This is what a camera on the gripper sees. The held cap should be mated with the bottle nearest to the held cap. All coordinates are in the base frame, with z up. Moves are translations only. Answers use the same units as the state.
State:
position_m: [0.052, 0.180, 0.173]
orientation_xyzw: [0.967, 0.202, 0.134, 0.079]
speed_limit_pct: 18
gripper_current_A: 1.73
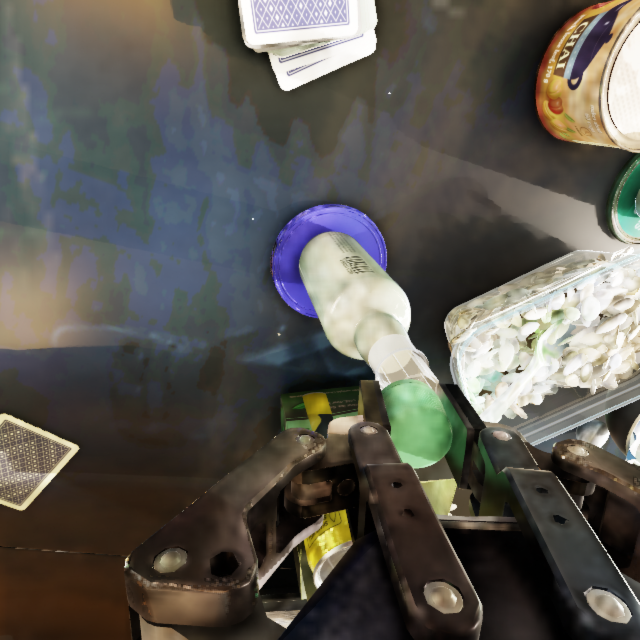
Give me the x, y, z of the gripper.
[0.052, 0.180, 0.173]
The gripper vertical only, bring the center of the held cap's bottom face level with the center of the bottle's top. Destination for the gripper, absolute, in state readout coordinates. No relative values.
[0.052, 0.180, 0.166]
